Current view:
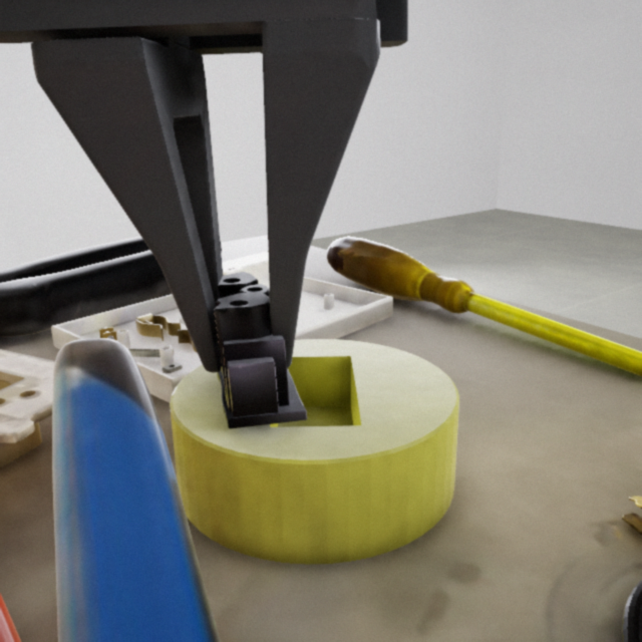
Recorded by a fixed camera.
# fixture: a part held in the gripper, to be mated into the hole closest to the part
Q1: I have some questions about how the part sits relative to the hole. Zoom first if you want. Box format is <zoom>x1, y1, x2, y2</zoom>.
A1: <zoom>50, 120, 400, 470</zoom>
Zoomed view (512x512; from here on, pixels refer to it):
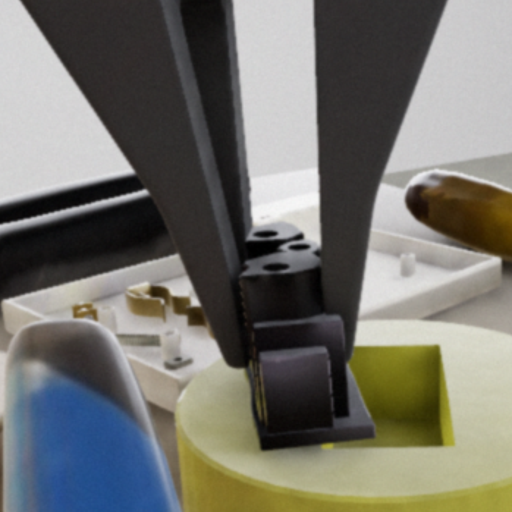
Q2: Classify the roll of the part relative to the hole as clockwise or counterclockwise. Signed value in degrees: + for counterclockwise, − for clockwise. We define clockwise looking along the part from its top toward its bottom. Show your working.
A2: Across its bottom, its midline runs from (248, 397) to (354, 386)
Matched to the hole, that would run from (248, 393) to (355, 391)
So it's rolled about 12° counterclockwise
So: 12
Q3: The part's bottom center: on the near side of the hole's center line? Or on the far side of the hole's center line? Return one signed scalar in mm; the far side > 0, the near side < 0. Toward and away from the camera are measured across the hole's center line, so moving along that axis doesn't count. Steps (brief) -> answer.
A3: Bottom at (301, 392), hole at (386, 390)
Gap along the axis ≈ 1.1 mm
Pushed straight in, it lands at (302, 398)
Its miss has a component of 3.9 px to the near side
Scale that way ≈ 2.36 px/mm
Offset = 3.9 / 2.36 = 1.7 mm
So: -1.7
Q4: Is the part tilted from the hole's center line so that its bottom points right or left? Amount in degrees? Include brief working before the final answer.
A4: Bottom at (301, 392)
20 mm back along its center line: (296, 284)
If it were straight, that would be at (296, 284)
The difference has a component of 0.1 px right
At about 5.93 px/mm, that's 0.1 / 5.93 = 0.0 mm
Its top leans asin(0.0 / 20) = 0° that way
So: 0°
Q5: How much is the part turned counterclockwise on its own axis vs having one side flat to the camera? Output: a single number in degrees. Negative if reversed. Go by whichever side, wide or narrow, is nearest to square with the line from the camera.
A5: 6
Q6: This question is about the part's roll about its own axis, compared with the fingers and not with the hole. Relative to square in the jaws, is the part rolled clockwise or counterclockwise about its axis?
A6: counterclockwise
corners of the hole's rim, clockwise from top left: (332, 346), (440, 344), (455, 446), (318, 448)
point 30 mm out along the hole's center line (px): (383, 228)
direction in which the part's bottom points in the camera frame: [0.01, 0.94, 0.33]
